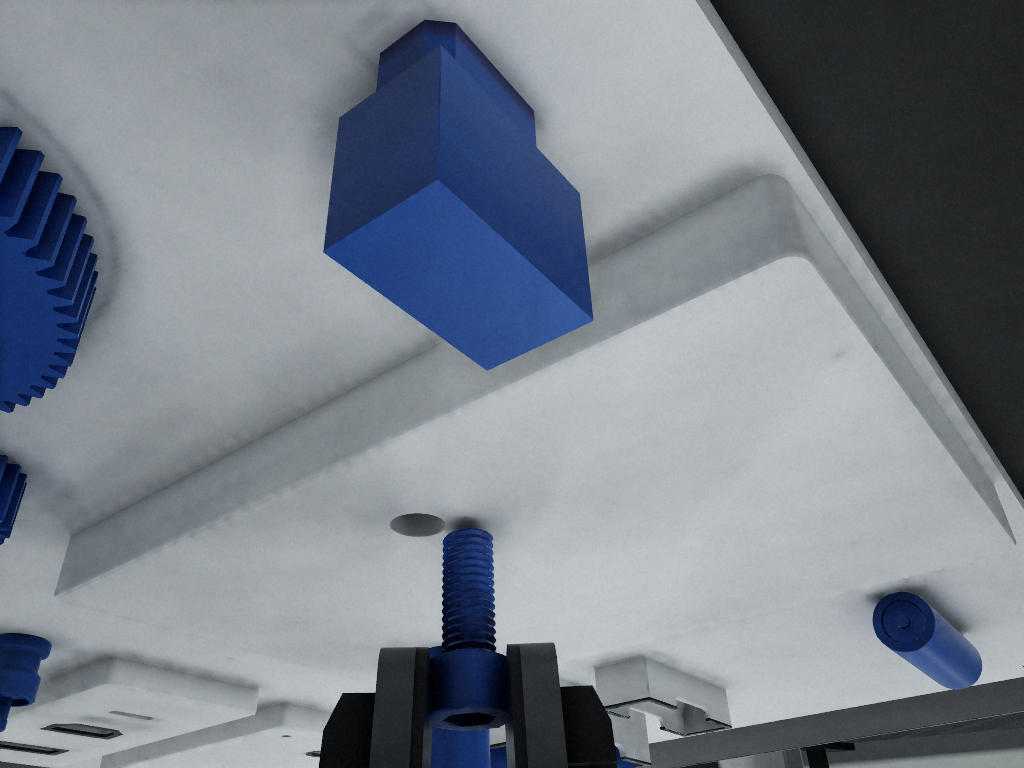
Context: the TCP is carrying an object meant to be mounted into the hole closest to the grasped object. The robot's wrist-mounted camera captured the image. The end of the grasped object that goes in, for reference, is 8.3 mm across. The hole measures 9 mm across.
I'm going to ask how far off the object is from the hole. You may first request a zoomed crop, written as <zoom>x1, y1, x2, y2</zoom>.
<zoom>270, 410, 560, 700</zoom>
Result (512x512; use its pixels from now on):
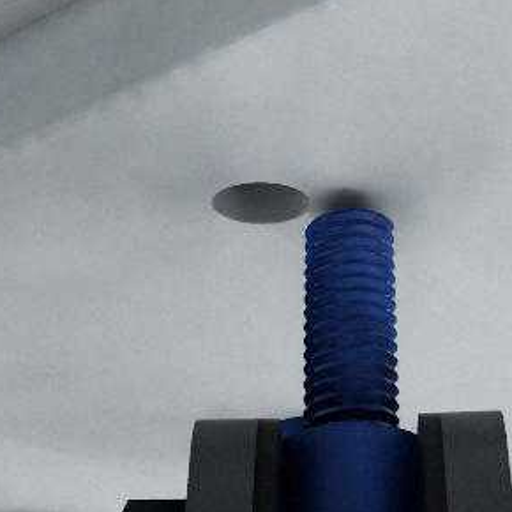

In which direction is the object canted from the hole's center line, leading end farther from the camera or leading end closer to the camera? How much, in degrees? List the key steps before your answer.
If it were straight, the object would be seen about 66° from end-on
It's seen about 64° from end-on
Its rear end leans 66 - 64 = 2° closer to the camera, so its leading end points farther from the camera
Answer: Farther, 2°

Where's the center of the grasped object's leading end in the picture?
[349, 225]

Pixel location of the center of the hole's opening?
[261, 204]

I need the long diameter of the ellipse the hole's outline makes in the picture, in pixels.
97 px

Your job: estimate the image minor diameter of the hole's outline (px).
41 px

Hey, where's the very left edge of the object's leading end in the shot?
[304, 225]

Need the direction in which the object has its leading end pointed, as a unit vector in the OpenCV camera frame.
[-0.03, -0.80, 0.59]

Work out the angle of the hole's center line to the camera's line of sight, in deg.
65°

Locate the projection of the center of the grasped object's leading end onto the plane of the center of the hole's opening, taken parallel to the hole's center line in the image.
[349, 202]
